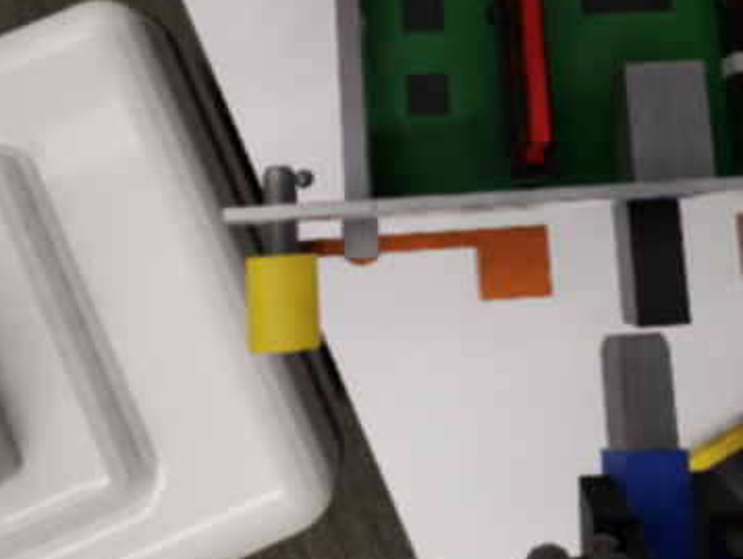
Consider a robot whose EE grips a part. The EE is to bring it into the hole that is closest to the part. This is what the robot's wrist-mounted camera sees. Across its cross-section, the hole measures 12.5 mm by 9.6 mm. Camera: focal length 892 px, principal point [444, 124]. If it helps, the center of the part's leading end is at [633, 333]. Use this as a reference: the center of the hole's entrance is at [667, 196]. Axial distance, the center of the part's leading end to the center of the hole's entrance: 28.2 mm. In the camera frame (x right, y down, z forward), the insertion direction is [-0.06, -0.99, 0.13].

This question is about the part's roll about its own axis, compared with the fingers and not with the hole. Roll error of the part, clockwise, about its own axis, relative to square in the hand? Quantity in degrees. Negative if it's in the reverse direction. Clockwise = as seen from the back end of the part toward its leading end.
13
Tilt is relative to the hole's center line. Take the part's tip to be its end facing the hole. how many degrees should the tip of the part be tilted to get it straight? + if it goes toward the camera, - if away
+6°
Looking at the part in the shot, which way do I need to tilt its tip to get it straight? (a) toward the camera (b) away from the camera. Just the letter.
a
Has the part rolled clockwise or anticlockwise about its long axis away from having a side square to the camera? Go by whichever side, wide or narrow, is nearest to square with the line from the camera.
Clockwise
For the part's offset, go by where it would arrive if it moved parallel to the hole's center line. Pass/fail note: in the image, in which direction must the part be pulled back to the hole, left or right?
Right
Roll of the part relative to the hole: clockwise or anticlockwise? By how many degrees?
Clockwise, 11°
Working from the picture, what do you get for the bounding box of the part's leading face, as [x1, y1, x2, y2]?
[601, 332, 665, 334]
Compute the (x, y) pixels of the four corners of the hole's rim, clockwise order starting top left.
[631, 199], [643, 197], [706, 193], [690, 196]
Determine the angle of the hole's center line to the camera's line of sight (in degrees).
88°
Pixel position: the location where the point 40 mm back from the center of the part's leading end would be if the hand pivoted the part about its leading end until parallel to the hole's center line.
[649, 532]
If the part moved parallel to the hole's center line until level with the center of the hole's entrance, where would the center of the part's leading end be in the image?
[622, 199]
